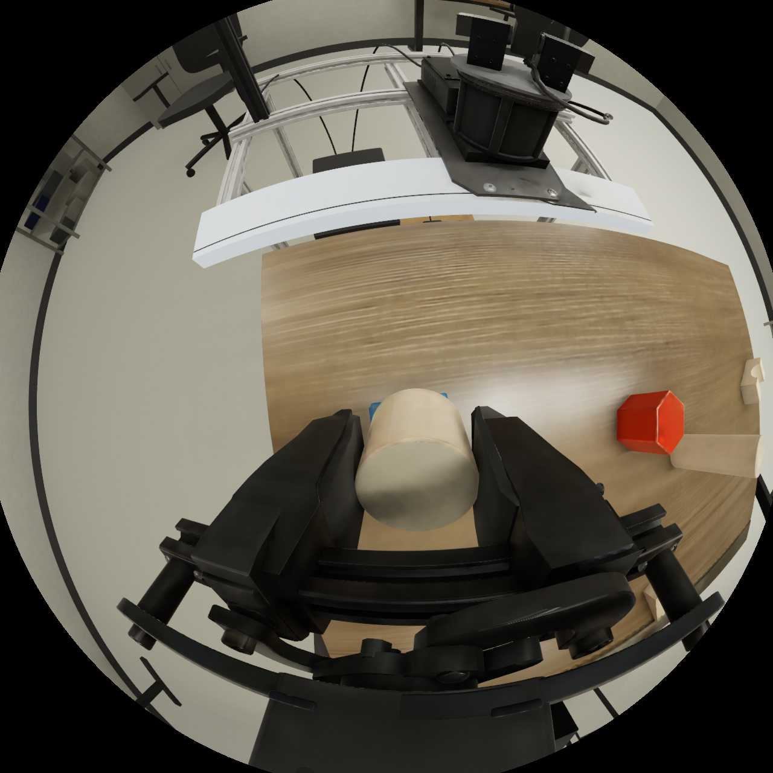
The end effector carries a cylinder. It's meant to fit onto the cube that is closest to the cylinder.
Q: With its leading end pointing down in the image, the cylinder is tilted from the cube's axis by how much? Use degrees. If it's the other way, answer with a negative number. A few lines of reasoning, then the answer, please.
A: Leading end at (417, 430)
20 mm back along its center line: (416, 469)
If it were straight, that would be at (422, 435)
The difference has a component of 34.4 px down in the image
At about 3.93 px/mm, that's 34.4 / 3.93 = 8.8 mm
Its tail end leans asin(8.8 / 20) = 26° that way, so its leading end points up in the image
Answer: -26
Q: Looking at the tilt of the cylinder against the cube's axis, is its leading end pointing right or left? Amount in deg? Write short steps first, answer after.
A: Leading end at (417, 430)
20 mm back along its center line: (416, 469)
If it were straight, that would be at (422, 435)
The difference has a component of 4.5 px left
At about 3.99 px/mm, that's 4.5 / 3.99 = 1.1 mm
Its tail end leans asin(1.1 / 20) = 3° that way, so its leading end points right
Answer: Right, 3 degrees
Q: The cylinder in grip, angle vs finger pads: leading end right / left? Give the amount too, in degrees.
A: 0 degrees
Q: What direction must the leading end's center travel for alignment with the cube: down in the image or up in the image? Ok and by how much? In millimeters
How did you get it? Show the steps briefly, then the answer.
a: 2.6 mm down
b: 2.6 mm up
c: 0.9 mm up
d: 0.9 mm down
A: Leading end at (417, 430), cube at (413, 435)
Gap along the axis ≈ 12.8 mm
Pushed straight on, it lands at (414, 428)
Its miss has a component of 7.2 px up in the image
Scale that way ≈ 2.74 px/mm
Offset = 7.2 / 2.74 = 2.6 mm
Answer: a
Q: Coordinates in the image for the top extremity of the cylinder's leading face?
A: (416, 387)
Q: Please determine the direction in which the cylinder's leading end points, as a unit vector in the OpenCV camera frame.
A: [0.10, -0.35, 0.93]
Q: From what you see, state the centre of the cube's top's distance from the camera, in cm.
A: 10.1 cm
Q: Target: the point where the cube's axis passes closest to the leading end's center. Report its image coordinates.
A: (415, 438)
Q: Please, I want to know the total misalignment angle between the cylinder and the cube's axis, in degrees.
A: 26 degrees
